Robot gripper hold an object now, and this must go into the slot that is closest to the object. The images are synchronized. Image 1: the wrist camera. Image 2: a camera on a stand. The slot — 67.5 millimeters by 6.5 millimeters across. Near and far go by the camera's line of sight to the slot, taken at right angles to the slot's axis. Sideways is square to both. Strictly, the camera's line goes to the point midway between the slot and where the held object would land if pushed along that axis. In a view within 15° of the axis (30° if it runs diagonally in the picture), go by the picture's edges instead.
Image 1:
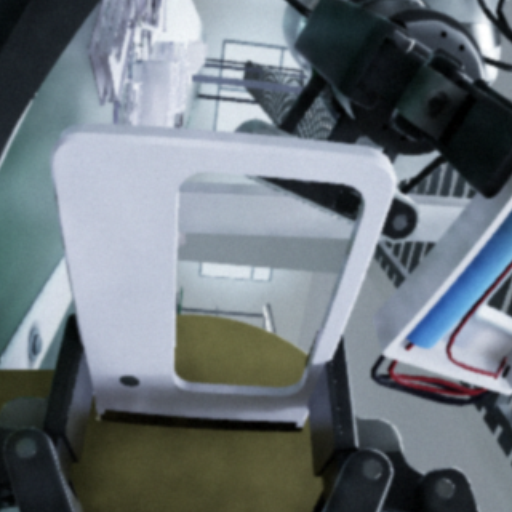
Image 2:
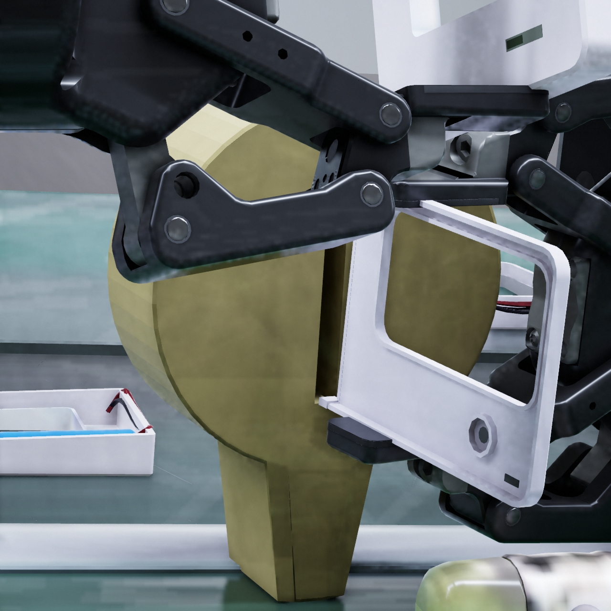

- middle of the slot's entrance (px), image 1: (200, 421)
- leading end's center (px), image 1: (200, 416)
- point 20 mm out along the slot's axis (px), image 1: (205, 382)
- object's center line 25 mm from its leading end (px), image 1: (204, 373)
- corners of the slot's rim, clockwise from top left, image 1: (99, 404), (300, 416), (302, 431), (96, 420)
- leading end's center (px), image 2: (338, 289)
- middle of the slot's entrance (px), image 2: (332, 286)
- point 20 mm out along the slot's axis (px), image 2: (363, 302)
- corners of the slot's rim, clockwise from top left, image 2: (330, 167), (351, 167), (335, 402), (314, 403)
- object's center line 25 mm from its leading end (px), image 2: (386, 311)
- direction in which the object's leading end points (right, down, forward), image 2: [-0.52, -0.24, 0.82]
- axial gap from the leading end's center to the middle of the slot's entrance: 3.1 mm
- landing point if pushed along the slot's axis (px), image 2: (333, 286)
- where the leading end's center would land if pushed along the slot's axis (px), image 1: (200, 421)

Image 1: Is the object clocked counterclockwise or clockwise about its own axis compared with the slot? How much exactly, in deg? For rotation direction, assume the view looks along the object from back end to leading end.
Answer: 1 degree clockwise

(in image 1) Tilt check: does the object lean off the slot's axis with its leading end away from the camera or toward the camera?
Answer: away

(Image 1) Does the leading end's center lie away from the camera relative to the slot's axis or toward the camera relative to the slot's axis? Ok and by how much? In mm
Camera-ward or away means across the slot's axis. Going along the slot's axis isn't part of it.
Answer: 0.2 mm toward

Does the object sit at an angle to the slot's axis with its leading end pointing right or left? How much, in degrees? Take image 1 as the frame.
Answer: 1 degree right
